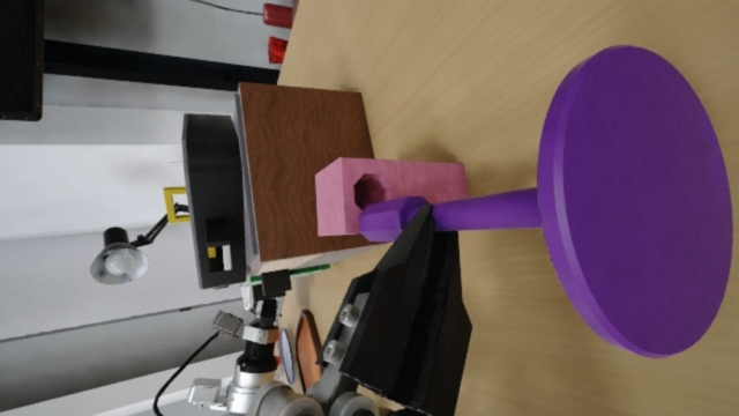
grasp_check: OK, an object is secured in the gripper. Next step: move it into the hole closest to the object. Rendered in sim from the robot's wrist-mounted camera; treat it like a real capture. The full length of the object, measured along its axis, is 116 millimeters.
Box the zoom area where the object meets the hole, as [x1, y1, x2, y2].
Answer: [320, 130, 480, 290]
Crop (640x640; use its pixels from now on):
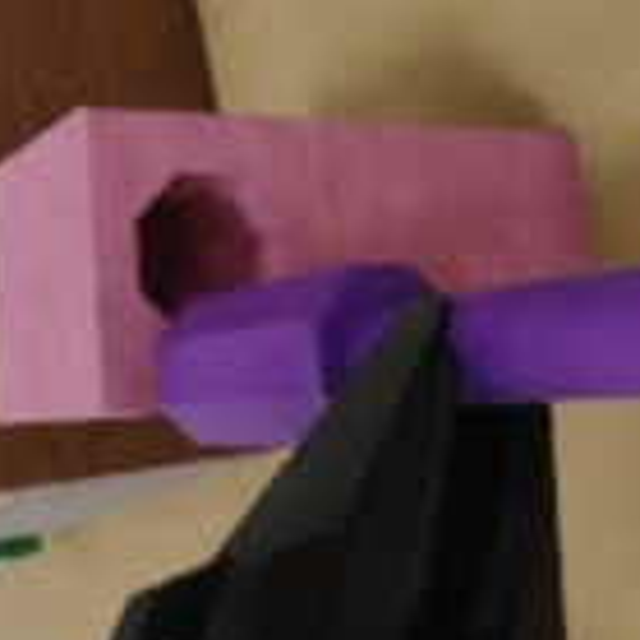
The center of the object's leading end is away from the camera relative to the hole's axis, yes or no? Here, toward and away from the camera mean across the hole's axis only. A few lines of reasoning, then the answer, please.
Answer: Leading end at (218, 370), hole at (213, 255)
Gap along the axis ≈ 2.7 mm
Pushed straight in, it lands at (209, 372)
Its miss has a component of 30.9 px toward the camera
Scale that way ≈ 6.89 px/mm
Offset = 30.9 / 6.89 = 4.5 mm
So: No
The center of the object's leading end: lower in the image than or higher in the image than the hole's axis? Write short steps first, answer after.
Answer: Leading end at (218, 370), hole at (213, 255)
Gap along the axis ≈ 2.7 mm
Pushed straight in, it lands at (209, 372)
Its miss has a component of 112.0 px down in the image
Scale that way ≈ 7.79 px/mm
Offset = 112.0 / 7.79 = 14.4 mm
So: Lower
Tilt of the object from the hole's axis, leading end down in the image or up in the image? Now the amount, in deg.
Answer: Up, 1°
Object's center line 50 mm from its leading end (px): (453, 348)
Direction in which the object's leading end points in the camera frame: [-0.41, 0.08, 0.91]
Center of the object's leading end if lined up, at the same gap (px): (223, 252)
